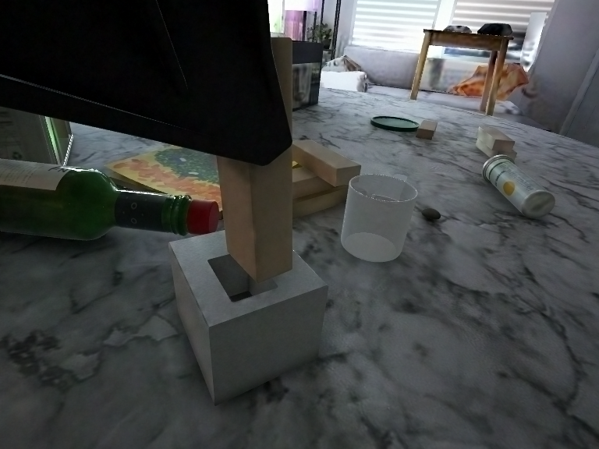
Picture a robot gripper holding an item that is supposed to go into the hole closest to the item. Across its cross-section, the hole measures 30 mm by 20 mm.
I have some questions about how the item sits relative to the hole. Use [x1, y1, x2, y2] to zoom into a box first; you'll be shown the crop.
[160, 100, 450, 390]
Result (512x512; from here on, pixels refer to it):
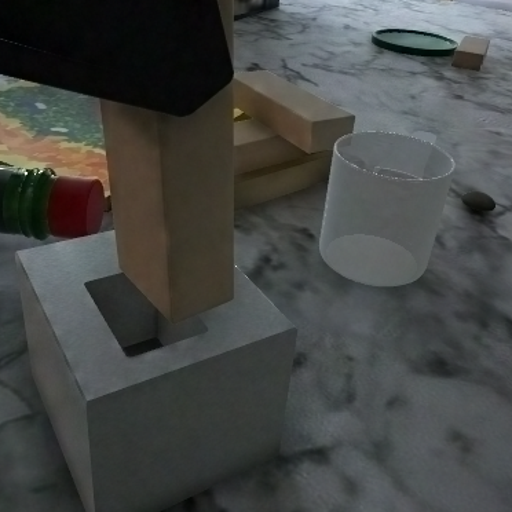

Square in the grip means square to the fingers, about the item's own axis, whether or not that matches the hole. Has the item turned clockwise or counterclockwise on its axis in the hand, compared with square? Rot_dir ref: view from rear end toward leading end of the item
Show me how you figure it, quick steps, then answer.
Across its leading end, its midline runs from (143, 296) to (203, 273)
Square in the fingers, that would run from (145, 298) to (201, 271)
So it's rolled about 7° clockwise
Answer: Clockwise

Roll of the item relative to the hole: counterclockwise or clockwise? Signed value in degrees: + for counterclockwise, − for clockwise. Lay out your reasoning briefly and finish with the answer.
Across its leading end, its midline runs from (143, 296) to (203, 273)
Matched to the hole, that would run from (142, 294) to (205, 274)
So it's rolled about 5° counterclockwise
Answer: 5

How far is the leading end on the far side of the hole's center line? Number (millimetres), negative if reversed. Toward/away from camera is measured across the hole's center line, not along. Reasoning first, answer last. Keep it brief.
Leading end at (174, 284), hole at (143, 305)
Gap along the axis ≈ 12.6 mm
Pushed straight in, it lands at (173, 329)
Its miss has a component of 23.8 px toward the camera
Scale that way ≈ 2.76 px/mm
Offset = 23.8 / 2.76 = 8.6 mm
Answer: -8.6

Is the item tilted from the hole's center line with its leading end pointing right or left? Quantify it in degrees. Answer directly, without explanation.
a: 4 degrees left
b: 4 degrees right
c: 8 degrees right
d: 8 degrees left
b
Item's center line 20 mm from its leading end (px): (169, 202)
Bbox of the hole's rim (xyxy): [82, 263, 210, 358]
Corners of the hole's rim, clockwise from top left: (82, 282), (157, 263), (210, 331), (127, 358)
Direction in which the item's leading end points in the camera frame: [-0.01, 0.87, 0.49]
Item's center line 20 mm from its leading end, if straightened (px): (175, 203)
